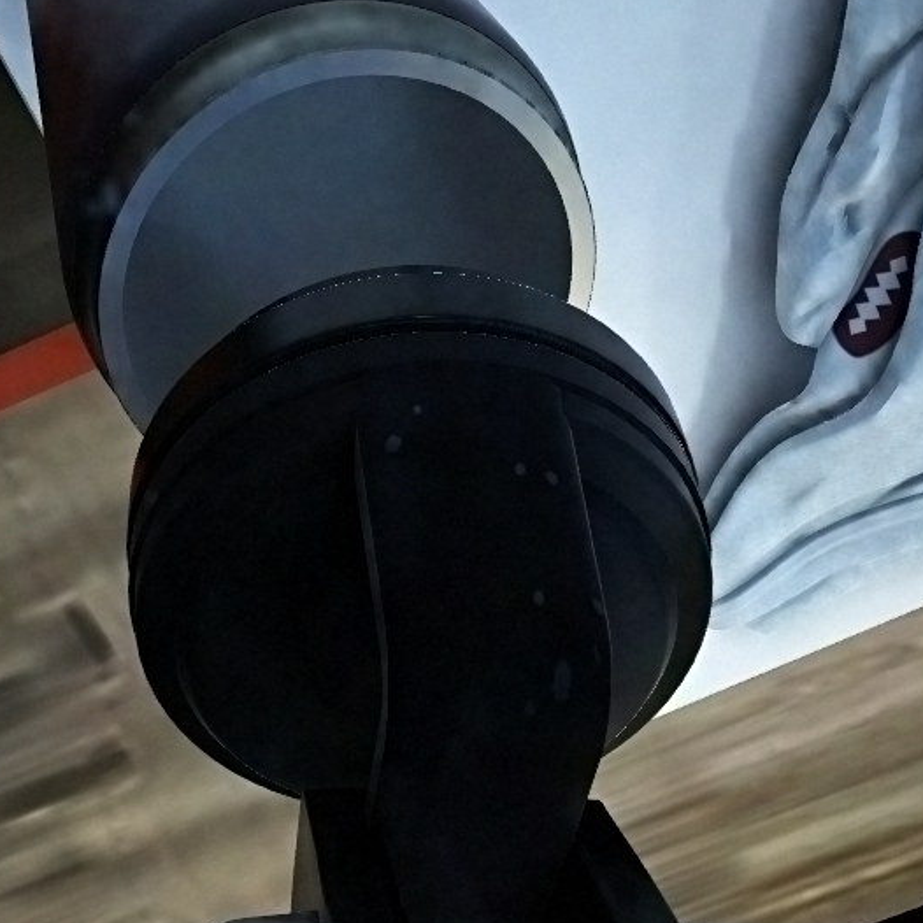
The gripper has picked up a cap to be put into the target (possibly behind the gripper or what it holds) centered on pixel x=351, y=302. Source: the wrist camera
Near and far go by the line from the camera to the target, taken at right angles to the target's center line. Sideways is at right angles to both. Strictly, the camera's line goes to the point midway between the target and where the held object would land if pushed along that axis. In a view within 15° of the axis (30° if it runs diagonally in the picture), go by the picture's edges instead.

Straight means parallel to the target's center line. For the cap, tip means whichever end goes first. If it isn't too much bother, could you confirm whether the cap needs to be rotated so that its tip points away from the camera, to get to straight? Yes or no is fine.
Yes

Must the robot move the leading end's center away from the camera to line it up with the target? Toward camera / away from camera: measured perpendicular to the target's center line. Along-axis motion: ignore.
no

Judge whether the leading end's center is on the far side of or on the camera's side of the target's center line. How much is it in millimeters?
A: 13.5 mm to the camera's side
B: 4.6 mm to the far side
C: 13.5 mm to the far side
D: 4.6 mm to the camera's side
C

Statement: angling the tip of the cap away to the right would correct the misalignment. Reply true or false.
false

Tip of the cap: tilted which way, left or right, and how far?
10° to the right
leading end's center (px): (401, 474)
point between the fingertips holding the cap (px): (439, 870)
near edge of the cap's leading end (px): (313, 283)
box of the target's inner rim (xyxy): [121, 73, 571, 493]
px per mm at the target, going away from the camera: 5.7
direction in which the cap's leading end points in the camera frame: [-0.01, -0.67, 0.74]
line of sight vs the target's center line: 30 deg
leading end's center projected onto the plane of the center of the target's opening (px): (360, 380)
